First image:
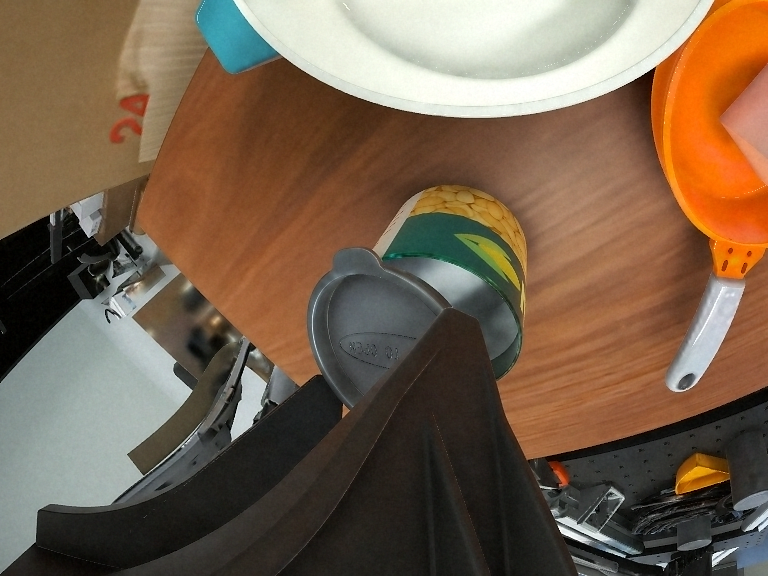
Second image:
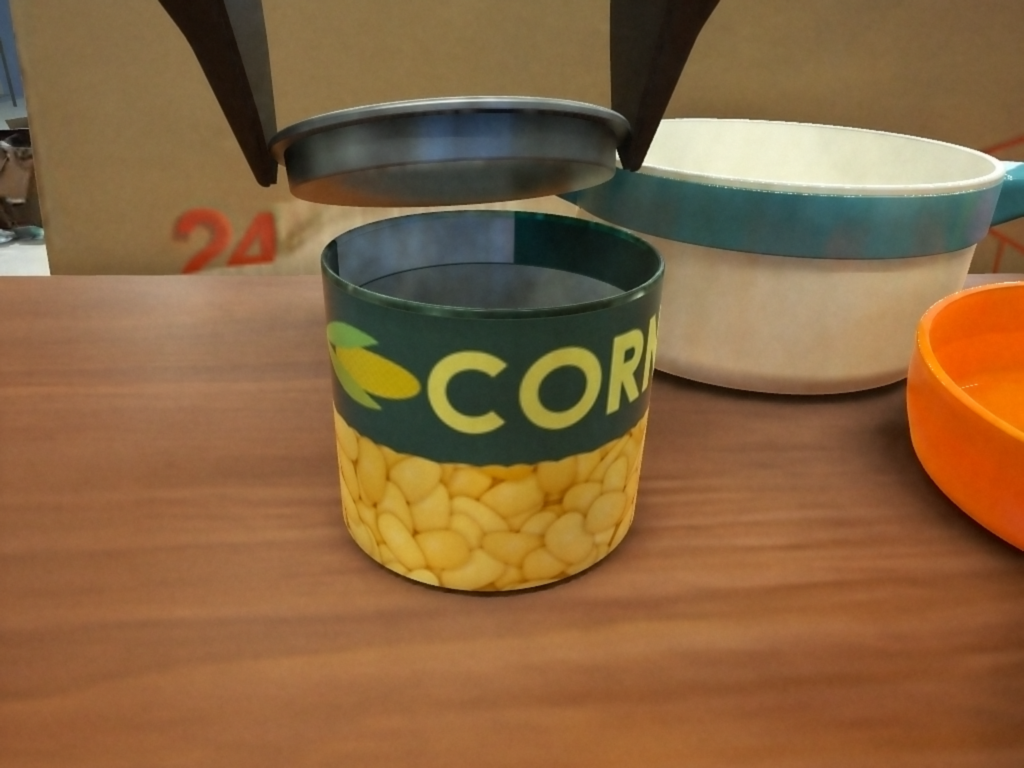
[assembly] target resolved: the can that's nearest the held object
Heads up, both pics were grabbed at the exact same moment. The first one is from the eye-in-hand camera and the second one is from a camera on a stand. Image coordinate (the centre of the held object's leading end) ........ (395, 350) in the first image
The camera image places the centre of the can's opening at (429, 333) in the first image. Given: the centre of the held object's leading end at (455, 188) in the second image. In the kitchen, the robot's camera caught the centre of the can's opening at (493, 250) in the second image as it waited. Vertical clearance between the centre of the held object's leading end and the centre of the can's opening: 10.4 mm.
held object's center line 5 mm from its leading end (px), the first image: (386, 358)
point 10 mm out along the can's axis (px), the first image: (421, 354)
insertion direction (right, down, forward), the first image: [0.34, -0.59, 0.73]
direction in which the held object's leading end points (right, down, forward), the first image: [0.58, -0.35, 0.74]
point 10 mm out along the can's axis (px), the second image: (494, 197)
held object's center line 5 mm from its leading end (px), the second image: (453, 160)
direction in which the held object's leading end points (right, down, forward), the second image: [0.07, 0.99, 0.13]
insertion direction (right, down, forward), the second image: [-0.02, 0.90, 0.44]
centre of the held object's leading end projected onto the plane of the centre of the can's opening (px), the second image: (456, 242)
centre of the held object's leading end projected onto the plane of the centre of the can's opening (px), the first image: (404, 329)

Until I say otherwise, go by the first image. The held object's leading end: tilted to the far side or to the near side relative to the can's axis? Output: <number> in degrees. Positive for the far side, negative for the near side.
8

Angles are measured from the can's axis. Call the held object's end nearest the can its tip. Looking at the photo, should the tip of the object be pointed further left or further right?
It should be pointed further left.

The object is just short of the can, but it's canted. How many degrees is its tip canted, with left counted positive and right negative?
-18°

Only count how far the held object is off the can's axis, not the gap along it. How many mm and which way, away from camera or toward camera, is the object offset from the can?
3 mm away from the camera.

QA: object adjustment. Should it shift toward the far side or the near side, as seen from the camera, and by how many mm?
Near side, 3 mm

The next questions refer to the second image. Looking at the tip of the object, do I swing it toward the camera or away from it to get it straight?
Away
